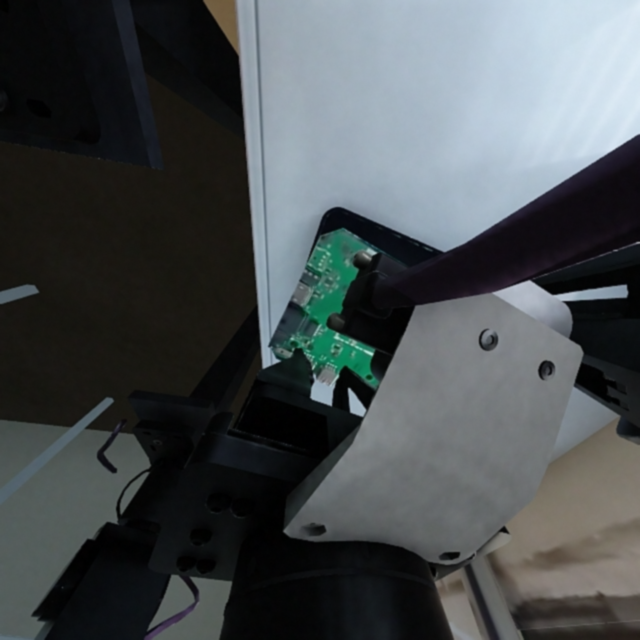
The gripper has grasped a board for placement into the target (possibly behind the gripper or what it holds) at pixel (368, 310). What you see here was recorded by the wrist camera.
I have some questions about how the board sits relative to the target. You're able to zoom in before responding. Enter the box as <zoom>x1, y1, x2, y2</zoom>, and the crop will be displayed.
<zoom>230, 100, 580, 450</zoom>
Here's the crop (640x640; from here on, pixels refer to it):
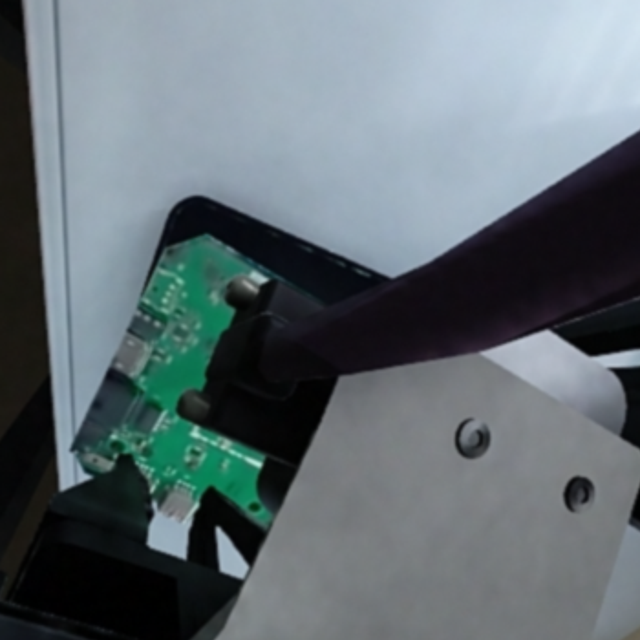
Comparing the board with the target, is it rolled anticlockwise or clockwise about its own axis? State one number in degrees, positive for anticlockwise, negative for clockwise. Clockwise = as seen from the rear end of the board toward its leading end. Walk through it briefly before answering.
Across its leading end, its midline runs from [171, 506] to [308, 294]
Matched to the target, that would run from [183, 510] to [293, 286]
So it's rolled about 7° clockwise
=> -7
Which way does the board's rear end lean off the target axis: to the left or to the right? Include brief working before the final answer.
Leading end at [231, 412]
10 mm back along its center line: [236, 423]
If it were straight, that would be at [234, 426]
The difference has a component of 3.3 px to the right
At about 2.69 px/mm, that's 3.3 / 2.69 = 1.2 mm
Its rear end leans asin(1.2 / 10) = 7° that way, so its leading end points to the left
=> Right
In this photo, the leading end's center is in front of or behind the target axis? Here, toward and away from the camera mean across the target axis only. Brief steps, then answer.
Leading end at [231, 412], target at [253, 384]
Gap along the axis ≈ 10.6 mm
Pushed straight in, it lands at [228, 399]
Its miss has a component of 9.0 px away from the viewer
Scale that way ≈ 2.05 px/mm
Offset = 9.0 / 2.05 = 4.4 mm
=> Behind
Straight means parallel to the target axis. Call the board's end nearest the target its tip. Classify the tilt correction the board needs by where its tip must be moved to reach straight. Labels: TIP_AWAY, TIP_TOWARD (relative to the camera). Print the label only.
TIP_TOWARD
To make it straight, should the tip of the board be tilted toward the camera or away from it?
The tip should be tilted 6° toward the camera.
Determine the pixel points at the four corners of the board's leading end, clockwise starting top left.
[179, 218], [416, 358], [266, 544], [62, 462]
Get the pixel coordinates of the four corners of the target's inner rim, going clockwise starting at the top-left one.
[180, 190], [457, 311], [298, 506], [95, 439]
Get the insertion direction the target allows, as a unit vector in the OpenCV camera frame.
[0.06, -0.51, 0.86]
